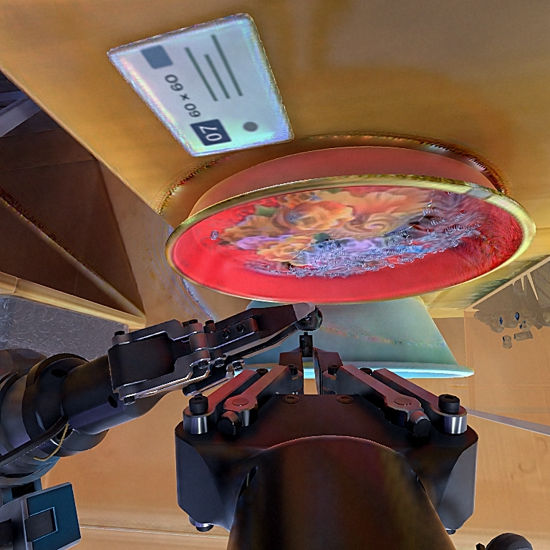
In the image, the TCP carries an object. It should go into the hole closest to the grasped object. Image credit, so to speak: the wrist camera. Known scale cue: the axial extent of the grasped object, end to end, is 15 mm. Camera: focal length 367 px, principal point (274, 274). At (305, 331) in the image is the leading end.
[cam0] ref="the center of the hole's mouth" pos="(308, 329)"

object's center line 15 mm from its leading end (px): (306, 356)
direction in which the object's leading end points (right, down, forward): [-0.01, -0.98, 0.20]
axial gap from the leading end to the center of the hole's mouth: 1.0 mm
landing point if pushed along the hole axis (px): (305, 330)
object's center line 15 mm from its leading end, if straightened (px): (306, 356)

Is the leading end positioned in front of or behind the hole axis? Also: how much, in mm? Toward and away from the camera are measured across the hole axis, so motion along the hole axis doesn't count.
Unclear from this view: somewhere between 9.0 mm in front and 9.0 mm behind. A closer look or another angle would help.

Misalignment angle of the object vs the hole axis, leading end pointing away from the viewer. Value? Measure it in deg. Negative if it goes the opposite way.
-5
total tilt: 5 degrees
